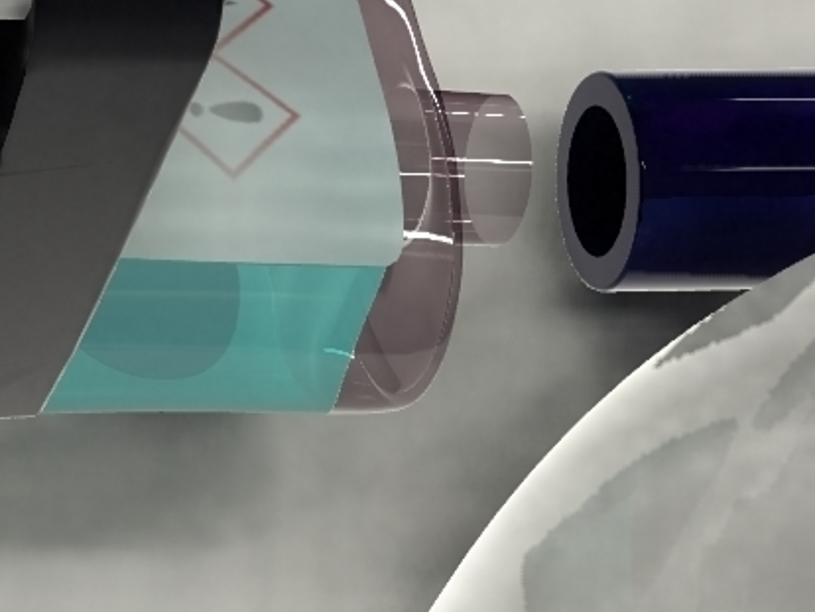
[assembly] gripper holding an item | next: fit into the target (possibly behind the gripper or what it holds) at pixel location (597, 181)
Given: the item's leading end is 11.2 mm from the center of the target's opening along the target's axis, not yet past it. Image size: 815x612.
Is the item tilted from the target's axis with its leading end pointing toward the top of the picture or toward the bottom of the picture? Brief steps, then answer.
Leading end at (497, 169)
30 mm back along its center line: (202, 157)
If it were straight, that would be at (195, 174)
The difference has a component of 17.5 px toward the top of the picture
At about 10.88 px/mm, that's 17.5 / 10.88 = 1.6 mm
Its back end leans asin(1.6 / 30) = 3° that way, so its leading end points toward the bottom of the picture
So: Down
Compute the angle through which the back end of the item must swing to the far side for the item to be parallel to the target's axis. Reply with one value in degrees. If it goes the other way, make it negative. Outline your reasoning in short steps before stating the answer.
If it were straight, the item would be seen about 68° from end-on
It's seen about 64° from end-on
Its back end leans 68 - 64 = 4° to the near side, so its leading end points to the far side
So: 4
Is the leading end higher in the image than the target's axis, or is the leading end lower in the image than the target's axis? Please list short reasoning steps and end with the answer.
Leading end at (497, 169), target at (597, 181)
Gap along the axis ≈ 11.2 mm
Pushed straight in, it lands at (602, 167)
Its miss has a component of 13.4 px toward the top of the picture
Scale that way ≈ 10.01 px/mm
Offset = 13.4 / 10.01 = 1.3 mm
So: Higher
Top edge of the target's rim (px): (596, 104)
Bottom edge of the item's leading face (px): (494, 246)
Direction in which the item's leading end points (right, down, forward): [0.89, 0.04, 0.46]
